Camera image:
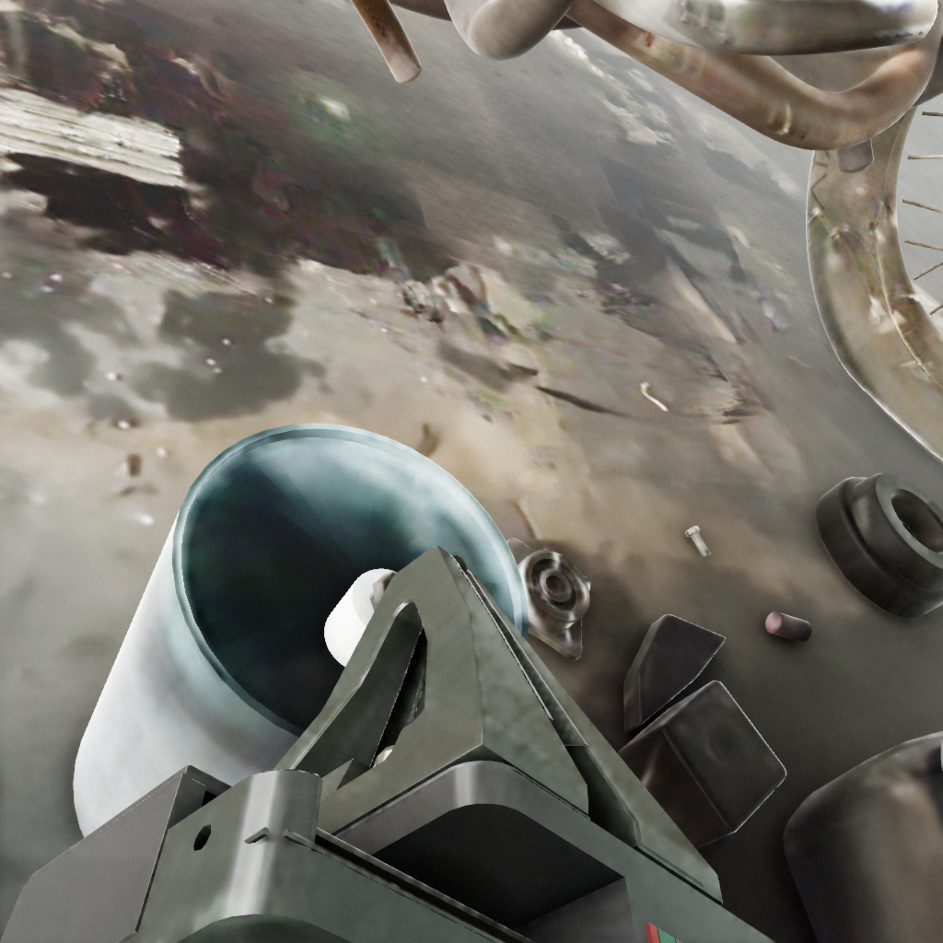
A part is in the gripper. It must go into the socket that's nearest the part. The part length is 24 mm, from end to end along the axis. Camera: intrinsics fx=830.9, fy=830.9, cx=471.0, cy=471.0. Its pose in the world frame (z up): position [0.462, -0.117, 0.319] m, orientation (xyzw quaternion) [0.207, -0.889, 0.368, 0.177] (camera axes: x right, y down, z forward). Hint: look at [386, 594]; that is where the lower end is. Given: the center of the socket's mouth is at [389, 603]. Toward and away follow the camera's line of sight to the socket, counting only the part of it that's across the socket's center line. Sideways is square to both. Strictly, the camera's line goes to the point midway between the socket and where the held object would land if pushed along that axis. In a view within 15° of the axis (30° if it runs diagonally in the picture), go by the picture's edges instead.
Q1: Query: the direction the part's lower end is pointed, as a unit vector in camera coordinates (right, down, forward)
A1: [-0.69, 0.34, 0.64]
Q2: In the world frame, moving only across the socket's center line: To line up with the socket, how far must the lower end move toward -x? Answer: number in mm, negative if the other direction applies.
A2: 2.0
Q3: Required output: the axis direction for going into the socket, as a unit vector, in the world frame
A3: [0.00, 0.00, -1.00]
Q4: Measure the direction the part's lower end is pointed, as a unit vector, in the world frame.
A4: [0.31, -0.09, -0.95]
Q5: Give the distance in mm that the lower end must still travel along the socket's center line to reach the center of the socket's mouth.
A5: 3.2 mm
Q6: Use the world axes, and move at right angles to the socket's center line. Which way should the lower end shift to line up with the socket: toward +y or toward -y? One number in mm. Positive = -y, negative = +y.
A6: 0.6
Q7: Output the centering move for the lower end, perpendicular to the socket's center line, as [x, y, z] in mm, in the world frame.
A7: [-2.0, -0.6, 0.0]
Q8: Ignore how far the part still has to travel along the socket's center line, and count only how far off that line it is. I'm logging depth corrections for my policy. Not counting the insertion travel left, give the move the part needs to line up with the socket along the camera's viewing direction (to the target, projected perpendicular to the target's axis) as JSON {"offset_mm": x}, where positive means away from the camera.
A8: {"offset_mm": 1.1}
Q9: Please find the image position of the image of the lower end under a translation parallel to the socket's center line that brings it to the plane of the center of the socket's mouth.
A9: [380, 601]
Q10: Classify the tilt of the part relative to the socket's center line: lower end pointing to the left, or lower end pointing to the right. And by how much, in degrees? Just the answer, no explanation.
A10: Left, 19°
